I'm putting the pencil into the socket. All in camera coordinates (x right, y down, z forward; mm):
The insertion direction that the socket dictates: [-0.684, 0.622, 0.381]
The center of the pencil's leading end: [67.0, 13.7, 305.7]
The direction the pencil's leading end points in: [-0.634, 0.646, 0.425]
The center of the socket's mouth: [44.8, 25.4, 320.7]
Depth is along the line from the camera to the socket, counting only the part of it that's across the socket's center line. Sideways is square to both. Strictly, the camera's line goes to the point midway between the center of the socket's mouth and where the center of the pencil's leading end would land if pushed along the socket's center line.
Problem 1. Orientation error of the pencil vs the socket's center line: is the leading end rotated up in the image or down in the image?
Down
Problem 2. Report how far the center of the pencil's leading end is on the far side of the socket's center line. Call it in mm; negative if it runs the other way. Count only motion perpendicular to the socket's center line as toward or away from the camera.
-3
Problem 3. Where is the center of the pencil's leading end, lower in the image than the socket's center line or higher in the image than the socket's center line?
Lower
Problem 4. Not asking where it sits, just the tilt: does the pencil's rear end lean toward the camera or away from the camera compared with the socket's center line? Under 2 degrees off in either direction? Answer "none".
Toward
